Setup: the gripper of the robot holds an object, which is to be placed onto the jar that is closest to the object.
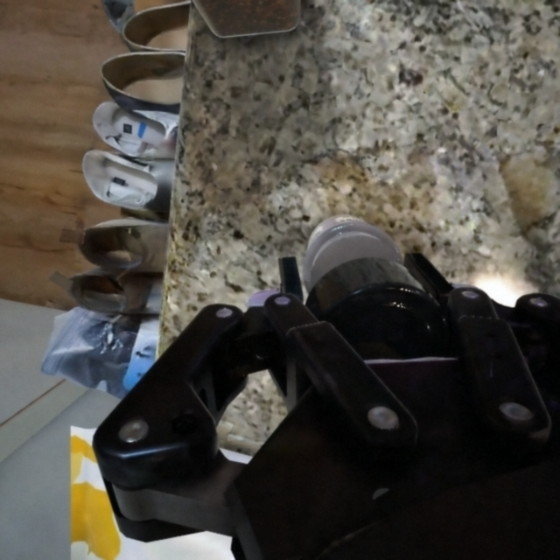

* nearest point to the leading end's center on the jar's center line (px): (363, 295)
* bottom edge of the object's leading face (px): (358, 365)
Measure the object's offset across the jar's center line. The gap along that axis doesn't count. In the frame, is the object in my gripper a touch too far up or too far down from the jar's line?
down
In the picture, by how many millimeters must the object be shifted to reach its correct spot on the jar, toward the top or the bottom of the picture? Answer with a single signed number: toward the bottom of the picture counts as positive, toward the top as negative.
-7.3 mm
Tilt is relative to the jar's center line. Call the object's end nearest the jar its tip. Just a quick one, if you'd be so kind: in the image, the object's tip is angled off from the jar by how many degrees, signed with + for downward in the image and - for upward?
-13°
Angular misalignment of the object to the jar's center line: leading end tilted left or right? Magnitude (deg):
left, 8°
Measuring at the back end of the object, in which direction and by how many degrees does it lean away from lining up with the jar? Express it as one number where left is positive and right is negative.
-8°
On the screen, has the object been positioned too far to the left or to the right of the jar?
It has been positioned too far to the right.
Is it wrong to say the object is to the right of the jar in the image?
No
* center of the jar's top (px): (356, 281)
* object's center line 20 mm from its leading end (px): (379, 345)
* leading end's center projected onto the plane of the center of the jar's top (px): (357, 298)
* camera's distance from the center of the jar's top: 16.9 cm
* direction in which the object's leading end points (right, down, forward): [-0.05, -0.41, 0.91]
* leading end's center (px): (364, 314)
